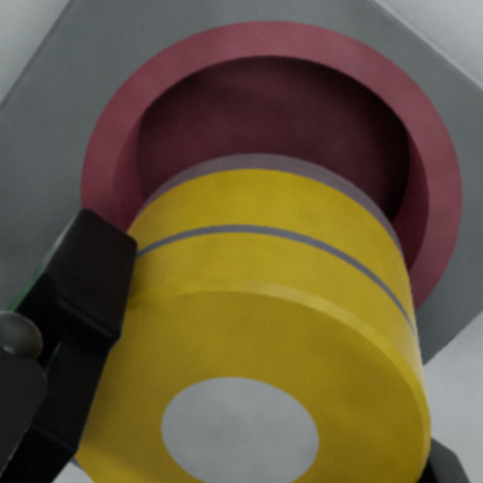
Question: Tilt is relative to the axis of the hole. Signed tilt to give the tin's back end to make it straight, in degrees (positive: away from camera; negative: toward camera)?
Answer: -6°
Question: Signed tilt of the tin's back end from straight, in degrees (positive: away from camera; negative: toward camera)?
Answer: +6°
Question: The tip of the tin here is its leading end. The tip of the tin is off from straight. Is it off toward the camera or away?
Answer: toward
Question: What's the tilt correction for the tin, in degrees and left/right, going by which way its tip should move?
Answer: 3° left
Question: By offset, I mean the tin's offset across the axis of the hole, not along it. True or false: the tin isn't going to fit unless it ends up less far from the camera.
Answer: True
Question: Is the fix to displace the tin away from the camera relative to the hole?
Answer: No
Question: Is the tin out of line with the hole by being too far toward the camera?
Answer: No
